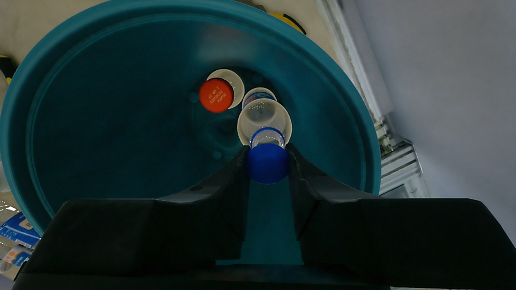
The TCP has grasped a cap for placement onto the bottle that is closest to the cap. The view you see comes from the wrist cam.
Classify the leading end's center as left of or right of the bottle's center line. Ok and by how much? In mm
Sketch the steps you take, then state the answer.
Leading end at (267, 159), bottle at (268, 150)
Gap along the axis ≈ 14.7 mm
Pushed straight on, it lands at (266, 150)
Its miss has a component of 2.8 px left
Scale that way ≈ 1.22 px/mm
Offset = 2.8 / 1.22 = 2.3 mm
Answer: left, 2.3 mm
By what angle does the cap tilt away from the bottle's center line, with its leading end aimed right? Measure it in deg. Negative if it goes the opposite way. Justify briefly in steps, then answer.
Leading end at (267, 159)
10 mm back along its center line: (267, 168)
If it were straight, that would be at (268, 165)
The difference has a component of 1.4 px left
At about 1.44 px/mm, that's 1.4 / 1.44 = 1.0 mm
Its tail end leans asin(1.0 / 10) = 6° that way, so its leading end points right
Answer: 6
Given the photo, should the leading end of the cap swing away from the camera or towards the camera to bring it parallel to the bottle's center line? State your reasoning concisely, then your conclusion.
Leading end at (267, 159)
10 mm back along its center line: (267, 168)
If it were straight, that would be at (268, 165)
The difference has a component of 3.5 px away from the camera
At about 1.26 px/mm, that's 3.5 / 1.26 = 2.8 mm
Its tail end leans asin(2.8 / 10) = 16° that way, so its leading end points towards the camera
Answer: away
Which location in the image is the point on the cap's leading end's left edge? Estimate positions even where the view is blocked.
(247, 161)
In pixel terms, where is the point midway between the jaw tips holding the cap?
(267, 142)
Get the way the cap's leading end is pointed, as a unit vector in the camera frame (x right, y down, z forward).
[0.02, -0.63, 0.77]
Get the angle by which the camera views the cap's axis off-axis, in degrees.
44°
